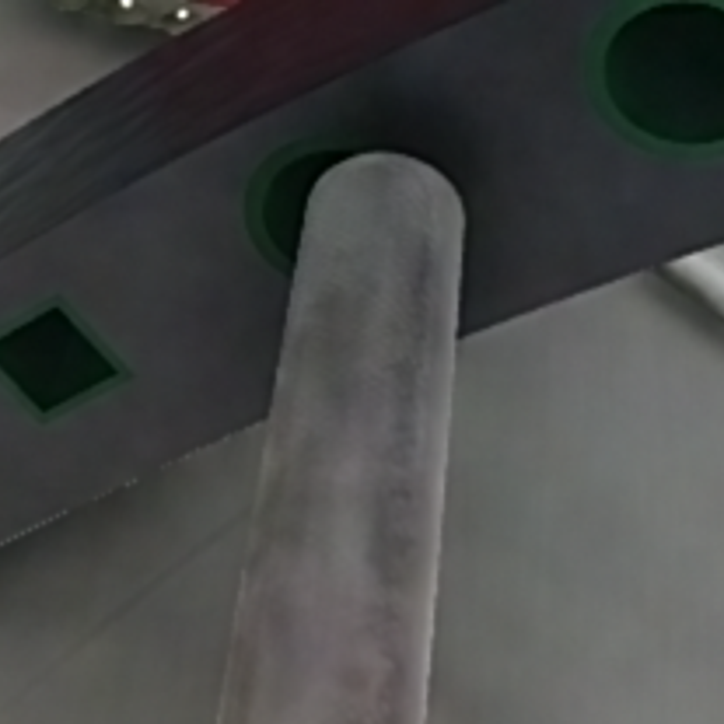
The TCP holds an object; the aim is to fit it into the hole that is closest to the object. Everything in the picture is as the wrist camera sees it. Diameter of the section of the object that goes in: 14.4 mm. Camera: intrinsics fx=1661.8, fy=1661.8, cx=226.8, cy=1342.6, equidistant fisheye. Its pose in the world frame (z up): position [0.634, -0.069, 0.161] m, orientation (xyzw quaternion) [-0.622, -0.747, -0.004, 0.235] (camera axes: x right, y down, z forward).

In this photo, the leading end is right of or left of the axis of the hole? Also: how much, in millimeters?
right, 4 mm
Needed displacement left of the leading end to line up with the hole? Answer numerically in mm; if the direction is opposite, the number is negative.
4
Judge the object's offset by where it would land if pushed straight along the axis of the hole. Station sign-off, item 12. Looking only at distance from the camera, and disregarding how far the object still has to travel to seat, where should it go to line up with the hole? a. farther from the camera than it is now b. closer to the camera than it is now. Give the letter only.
a
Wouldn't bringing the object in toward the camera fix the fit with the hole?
No
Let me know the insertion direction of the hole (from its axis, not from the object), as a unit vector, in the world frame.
[-1.00, 0.03, 0.00]
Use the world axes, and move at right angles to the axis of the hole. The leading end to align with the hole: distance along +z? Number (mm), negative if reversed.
-7
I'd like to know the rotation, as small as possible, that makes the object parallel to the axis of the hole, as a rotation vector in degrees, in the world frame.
[0, -5, -3]
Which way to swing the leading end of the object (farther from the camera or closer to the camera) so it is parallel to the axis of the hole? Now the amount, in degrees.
farther, 6°
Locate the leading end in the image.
(387, 201)
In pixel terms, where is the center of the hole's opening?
(340, 215)
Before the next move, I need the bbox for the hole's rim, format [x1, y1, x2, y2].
[262, 150, 419, 277]
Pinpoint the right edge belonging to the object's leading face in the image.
(460, 214)
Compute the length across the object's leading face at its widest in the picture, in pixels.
148 px
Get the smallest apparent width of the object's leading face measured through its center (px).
111 px
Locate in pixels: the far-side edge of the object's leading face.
(376, 255)
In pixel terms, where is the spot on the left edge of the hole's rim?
(262, 202)
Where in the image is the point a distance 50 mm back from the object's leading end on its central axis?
(339, 576)
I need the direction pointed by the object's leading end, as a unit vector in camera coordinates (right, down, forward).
[0.13, -0.96, 0.26]
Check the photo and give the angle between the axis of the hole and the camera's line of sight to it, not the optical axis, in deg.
30°
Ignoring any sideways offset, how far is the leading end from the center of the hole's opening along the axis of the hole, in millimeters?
6 mm
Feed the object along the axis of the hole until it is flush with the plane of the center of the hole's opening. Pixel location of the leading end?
(392, 171)
